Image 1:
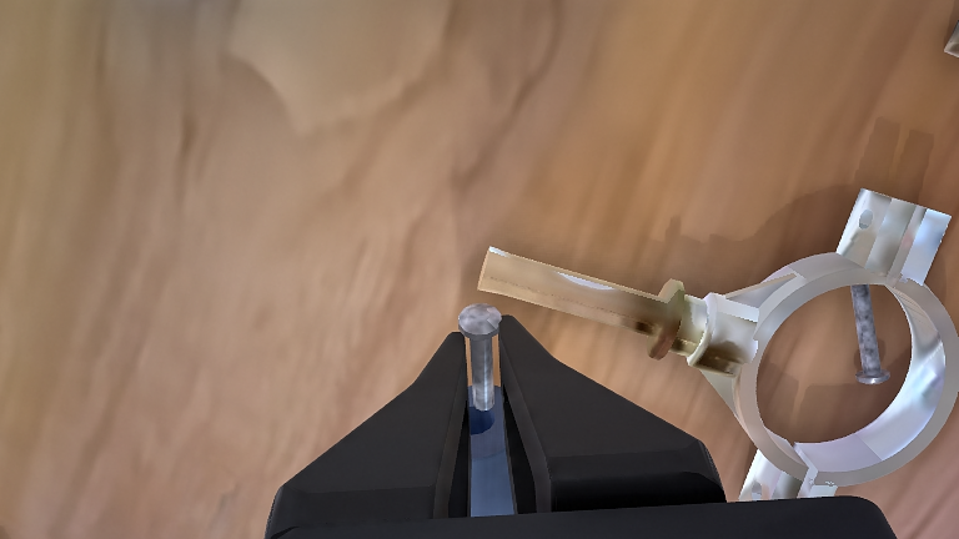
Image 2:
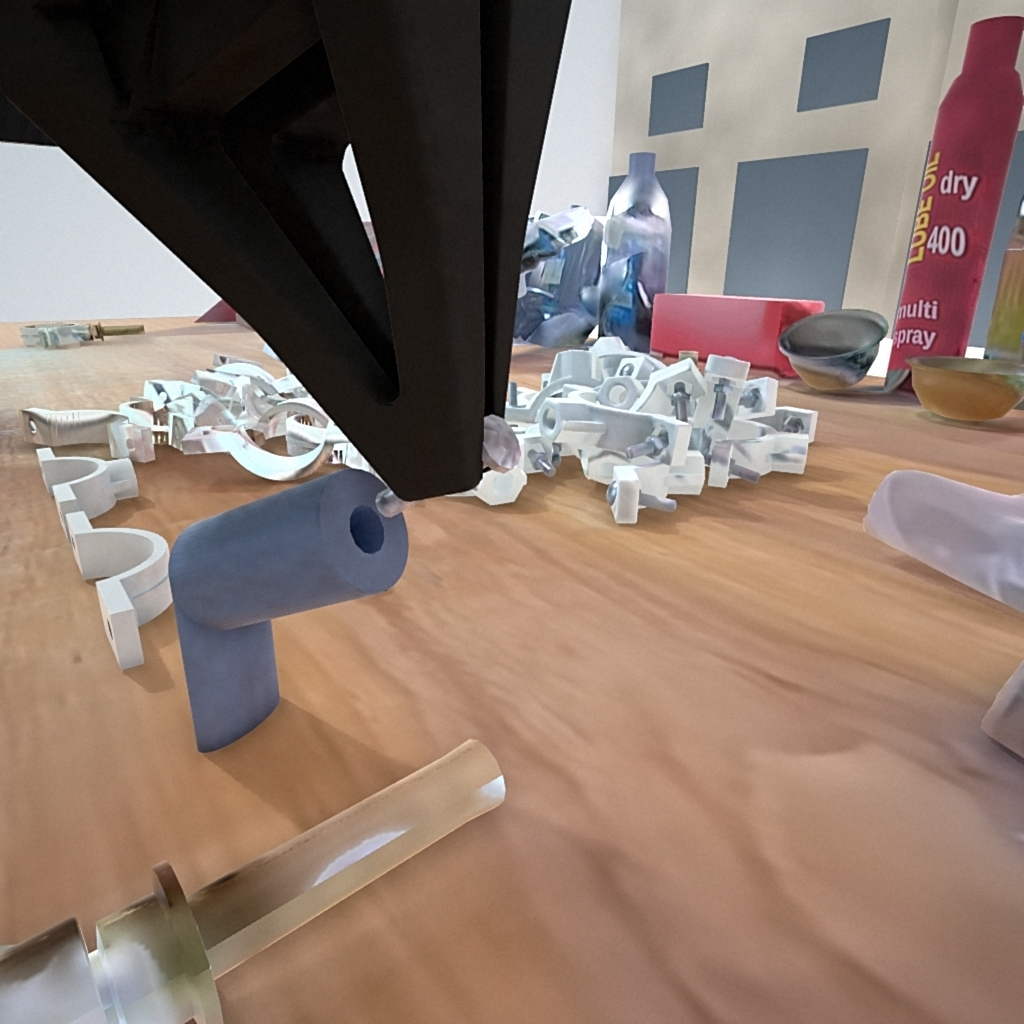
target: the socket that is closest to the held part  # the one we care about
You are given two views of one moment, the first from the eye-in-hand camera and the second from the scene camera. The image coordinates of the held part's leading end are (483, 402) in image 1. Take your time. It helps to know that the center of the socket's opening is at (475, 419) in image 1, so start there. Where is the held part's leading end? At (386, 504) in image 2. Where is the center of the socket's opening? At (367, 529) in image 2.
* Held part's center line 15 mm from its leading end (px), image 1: (481, 357)
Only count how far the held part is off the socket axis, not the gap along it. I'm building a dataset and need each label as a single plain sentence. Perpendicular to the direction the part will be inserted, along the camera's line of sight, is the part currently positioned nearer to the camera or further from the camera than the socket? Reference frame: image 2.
It is positioned nearer to the camera.
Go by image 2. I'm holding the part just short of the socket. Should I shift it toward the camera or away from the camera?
I should shift it away from the camera.
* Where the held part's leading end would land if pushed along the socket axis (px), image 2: (349, 516)
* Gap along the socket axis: 9 mm
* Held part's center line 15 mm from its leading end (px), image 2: (447, 471)
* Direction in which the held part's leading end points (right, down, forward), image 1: [0.03, 0.71, 0.70]
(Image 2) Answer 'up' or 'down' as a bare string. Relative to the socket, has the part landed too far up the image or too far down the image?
up
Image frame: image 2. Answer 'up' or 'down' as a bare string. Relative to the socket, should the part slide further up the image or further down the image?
down
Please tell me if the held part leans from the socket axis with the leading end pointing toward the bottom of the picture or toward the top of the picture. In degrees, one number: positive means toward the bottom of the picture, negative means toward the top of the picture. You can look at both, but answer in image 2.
7
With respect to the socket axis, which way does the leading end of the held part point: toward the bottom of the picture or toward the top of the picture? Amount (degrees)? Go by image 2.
7 degrees down
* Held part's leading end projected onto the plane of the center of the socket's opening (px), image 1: (490, 429)
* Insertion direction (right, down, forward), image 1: [0.17, 0.80, 0.58]
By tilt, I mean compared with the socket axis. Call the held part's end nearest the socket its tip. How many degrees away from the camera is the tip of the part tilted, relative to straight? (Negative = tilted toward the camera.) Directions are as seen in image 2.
9°
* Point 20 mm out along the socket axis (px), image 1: (459, 353)
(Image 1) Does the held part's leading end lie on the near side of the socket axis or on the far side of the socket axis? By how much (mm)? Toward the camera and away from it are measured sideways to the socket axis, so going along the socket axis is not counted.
4 mm to the near side
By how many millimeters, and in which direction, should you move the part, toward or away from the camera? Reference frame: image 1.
4 mm away from the camera
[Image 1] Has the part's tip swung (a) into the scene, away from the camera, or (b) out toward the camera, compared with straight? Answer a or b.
a
